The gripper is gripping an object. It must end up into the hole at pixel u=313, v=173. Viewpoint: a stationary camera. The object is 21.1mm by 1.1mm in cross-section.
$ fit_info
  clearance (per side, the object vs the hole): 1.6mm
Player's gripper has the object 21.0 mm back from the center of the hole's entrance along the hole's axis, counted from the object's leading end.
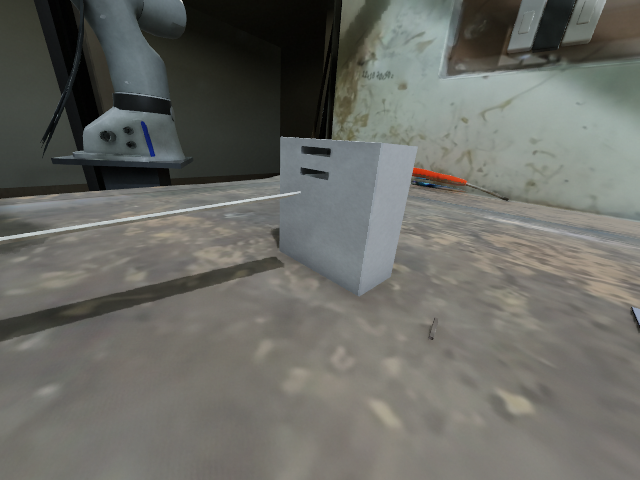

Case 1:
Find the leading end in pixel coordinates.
(291, 194)

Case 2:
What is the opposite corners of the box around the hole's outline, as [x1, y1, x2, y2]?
[300, 167, 328, 180]

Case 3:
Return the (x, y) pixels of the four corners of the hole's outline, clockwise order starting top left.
(300, 167), (328, 172), (328, 180), (300, 174)

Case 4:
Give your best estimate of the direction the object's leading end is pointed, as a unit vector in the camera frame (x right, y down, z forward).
[0.82, -0.24, 0.51]

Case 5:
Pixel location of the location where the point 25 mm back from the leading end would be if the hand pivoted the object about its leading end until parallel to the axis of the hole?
(249, 199)

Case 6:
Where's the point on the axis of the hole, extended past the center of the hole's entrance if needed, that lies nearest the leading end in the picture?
(285, 174)

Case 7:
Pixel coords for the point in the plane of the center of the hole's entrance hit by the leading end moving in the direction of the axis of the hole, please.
(319, 191)

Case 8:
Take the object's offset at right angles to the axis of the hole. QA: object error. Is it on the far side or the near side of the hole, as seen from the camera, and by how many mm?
Near side, 3.9 mm

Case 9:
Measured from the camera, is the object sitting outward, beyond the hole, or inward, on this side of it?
Inward

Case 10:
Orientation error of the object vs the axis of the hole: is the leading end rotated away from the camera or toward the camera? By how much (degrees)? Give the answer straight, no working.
11° toward

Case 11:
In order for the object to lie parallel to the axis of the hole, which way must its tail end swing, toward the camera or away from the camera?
toward

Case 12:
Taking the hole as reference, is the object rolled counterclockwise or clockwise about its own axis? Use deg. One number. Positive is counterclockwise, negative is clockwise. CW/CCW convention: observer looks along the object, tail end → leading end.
19

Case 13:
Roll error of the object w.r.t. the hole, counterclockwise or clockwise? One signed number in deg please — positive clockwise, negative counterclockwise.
-19
